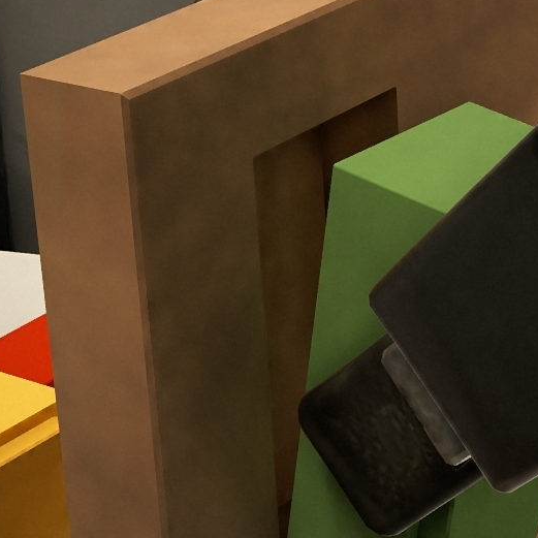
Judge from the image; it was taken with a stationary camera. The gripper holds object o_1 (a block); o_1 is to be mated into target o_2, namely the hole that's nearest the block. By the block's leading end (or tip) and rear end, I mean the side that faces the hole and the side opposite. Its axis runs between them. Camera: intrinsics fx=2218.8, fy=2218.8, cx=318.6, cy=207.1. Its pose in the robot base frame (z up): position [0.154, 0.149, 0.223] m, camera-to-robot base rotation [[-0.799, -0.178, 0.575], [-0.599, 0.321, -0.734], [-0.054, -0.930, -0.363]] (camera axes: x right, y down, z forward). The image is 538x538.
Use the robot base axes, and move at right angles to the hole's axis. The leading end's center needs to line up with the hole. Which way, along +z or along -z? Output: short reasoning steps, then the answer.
Move toward the bottom of the picture ≈ 0.9 mm, along [0.00, 0.50, -0.87]
Move to the far side ≈ 3.1 mm, along [0.00, -0.87, -0.50]
z: 0.9 × -0.87 + 3.1 × -0.5 = -2.3 mm
Answer: -z
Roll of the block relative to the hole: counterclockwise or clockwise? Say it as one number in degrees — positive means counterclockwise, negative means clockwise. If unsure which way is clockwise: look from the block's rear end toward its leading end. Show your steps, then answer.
Across its leading end, its midline runs from (349, 526) to (404, 130)
Matched to the hole, that would run from (353, 523) to (399, 133)
So it's rolled about 2° clockwise
Answer: -2
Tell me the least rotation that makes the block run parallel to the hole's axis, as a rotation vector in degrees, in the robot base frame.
[0, 10, 1]
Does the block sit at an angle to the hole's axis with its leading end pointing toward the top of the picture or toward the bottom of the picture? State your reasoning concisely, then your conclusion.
Leading end at (375, 337)
10 mm back along its center line: (433, 365)
If it were straight, that would be at (434, 353)
The difference has a component of 11.7 px toward the bottom of the picture
At about 7.3 px/mm, that's 11.7 / 7.3 = 1.6 mm
Its rear end leans asin(1.6 / 10) = 9° that way, so its leading end points toward the top of the picture
Answer: up
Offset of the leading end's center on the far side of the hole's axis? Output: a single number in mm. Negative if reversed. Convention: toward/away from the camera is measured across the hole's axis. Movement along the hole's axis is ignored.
-3.1
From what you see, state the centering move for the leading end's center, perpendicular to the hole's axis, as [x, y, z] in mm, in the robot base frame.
[0.0, -2.3, -2.4]
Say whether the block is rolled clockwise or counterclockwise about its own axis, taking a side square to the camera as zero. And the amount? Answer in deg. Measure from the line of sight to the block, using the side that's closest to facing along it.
counterclockwise, 33°
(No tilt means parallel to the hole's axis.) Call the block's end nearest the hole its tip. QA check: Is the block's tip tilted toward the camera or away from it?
The tip is tilted 5° toward the camera.
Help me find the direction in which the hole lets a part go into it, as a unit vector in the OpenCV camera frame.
[-0.80, -0.18, 0.57]
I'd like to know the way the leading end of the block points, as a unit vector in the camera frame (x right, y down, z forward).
[-0.79, -0.35, 0.51]
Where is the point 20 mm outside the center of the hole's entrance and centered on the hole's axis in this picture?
(456, 365)
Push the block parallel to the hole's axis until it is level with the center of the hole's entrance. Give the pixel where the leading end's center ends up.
(329, 325)
